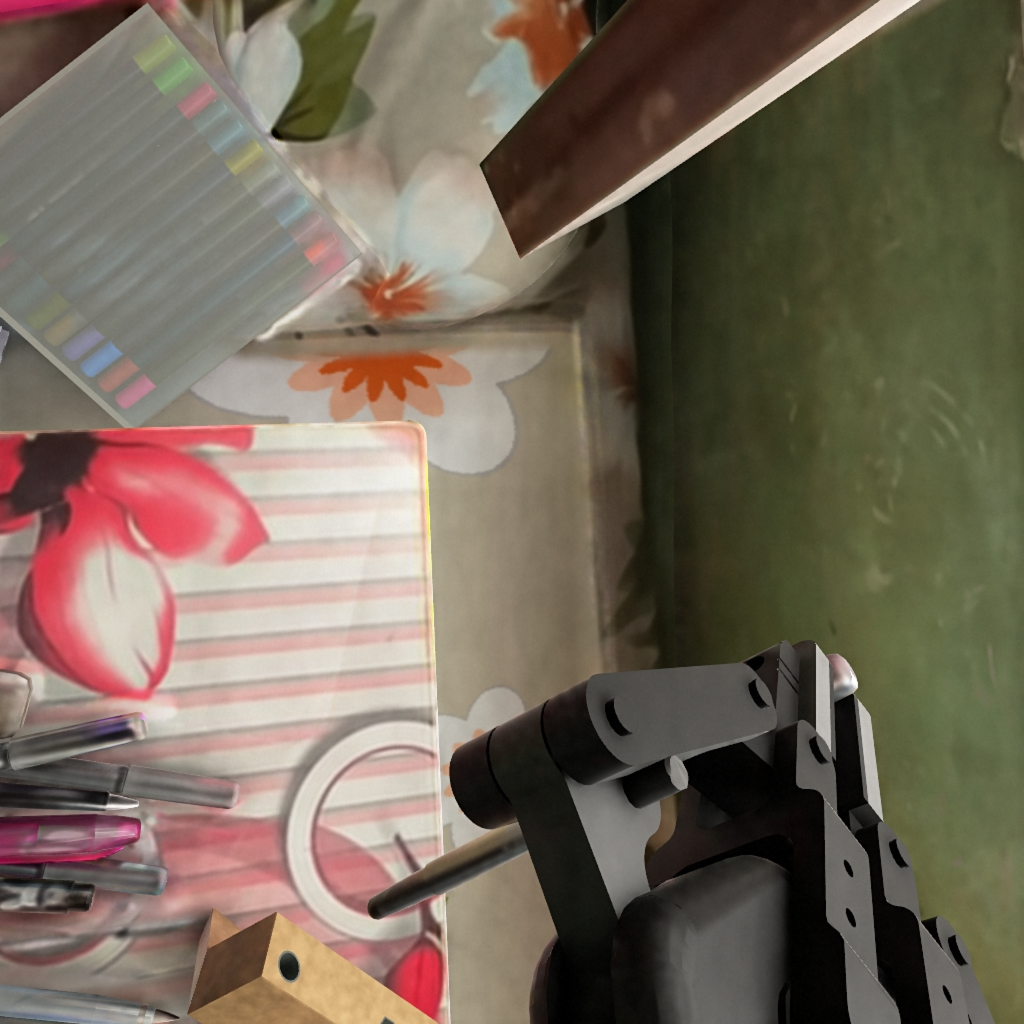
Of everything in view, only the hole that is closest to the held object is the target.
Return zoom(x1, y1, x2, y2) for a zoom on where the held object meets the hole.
zoom(230, 774, 480, 1024)
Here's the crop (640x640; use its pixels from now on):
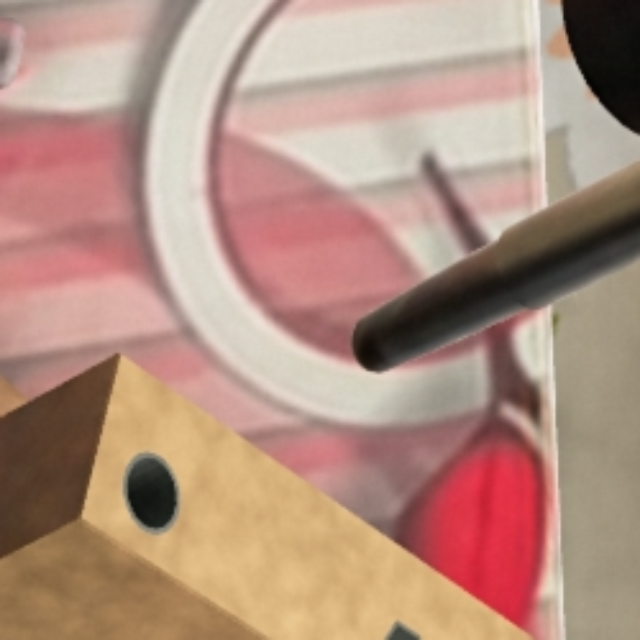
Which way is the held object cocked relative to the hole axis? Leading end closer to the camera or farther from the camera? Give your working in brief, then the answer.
Leading end at [366, 347]
30 mm back along its center line: [553, 253]
If it were straight, that would be at [568, 242]
The difference has a component of 16.8 px closer to the camera
At about 4.91 px/mm, that's 16.8 / 4.91 = 3.4 mm
Its rear end leans asin(3.4 / 30) = 7° that way, so its leading end points farther from the camera
Answer: Farther
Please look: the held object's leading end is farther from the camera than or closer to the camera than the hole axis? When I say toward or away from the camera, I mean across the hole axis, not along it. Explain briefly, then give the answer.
Leading end at [366, 347], hole at [151, 492]
Gap along the axis ≈ 34.9 mm
Pushed straight in, it lands at [149, 461]
Its miss has a component of 8.3 px farther from the camera
Scale that way ≈ 6.14 px/mm
Offset = 8.3 / 6.14 = 1.4 mm
Answer: Farther
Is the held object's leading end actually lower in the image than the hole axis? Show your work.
Leading end at [366, 347], hole at [151, 492]
Gap along the axis ≈ 34.9 mm
Pushed straight in, it lands at [149, 461]
Its miss has a component of 29.5 px up in the image
Scale that way ≈ 8.92 px/mm
Offset = 29.5 / 8.92 = 3.3 mm
Answer: No
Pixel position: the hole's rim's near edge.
[129, 504]
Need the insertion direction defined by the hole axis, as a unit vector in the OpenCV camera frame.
[-0.80, 0.53, 0.30]
